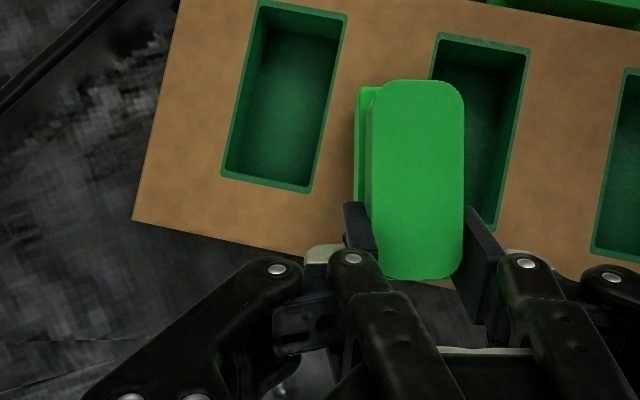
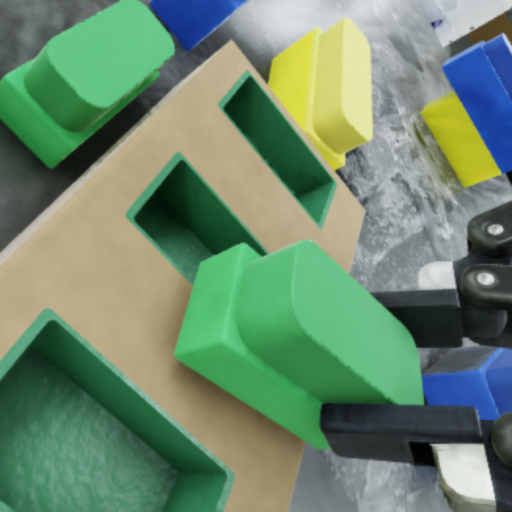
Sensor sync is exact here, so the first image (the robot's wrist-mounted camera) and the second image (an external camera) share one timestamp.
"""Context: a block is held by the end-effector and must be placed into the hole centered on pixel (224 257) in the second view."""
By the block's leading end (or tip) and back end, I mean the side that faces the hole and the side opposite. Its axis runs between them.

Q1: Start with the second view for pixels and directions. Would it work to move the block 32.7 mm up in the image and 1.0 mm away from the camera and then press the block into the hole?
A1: Not yet. Swing the block's back end 3° down in the image and 4° toward the camera, pivoting on its leading end. Roll it 11° clockwise, as seen from its back end. Then make that move, and slide it straight in.
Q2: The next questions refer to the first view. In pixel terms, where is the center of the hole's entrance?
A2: (465, 131)
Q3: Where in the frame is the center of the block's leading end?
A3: (397, 186)
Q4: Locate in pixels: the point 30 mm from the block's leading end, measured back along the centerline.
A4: (414, 180)
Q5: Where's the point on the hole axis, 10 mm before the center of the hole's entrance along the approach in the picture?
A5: (472, 126)
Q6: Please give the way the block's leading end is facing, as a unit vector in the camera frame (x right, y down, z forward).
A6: [-0.03, 0.03, 1.00]
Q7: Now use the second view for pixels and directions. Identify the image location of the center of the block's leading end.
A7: (261, 357)
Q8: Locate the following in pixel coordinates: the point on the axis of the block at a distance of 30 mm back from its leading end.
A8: (345, 335)
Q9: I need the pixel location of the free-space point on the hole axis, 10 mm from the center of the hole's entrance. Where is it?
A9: (246, 248)
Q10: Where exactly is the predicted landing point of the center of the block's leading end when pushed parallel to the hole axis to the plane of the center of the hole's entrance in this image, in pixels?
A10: (251, 358)
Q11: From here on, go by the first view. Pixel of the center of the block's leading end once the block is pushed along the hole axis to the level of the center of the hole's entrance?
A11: (396, 187)
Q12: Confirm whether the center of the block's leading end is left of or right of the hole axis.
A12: Left
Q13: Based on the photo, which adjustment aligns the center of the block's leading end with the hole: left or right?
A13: Right
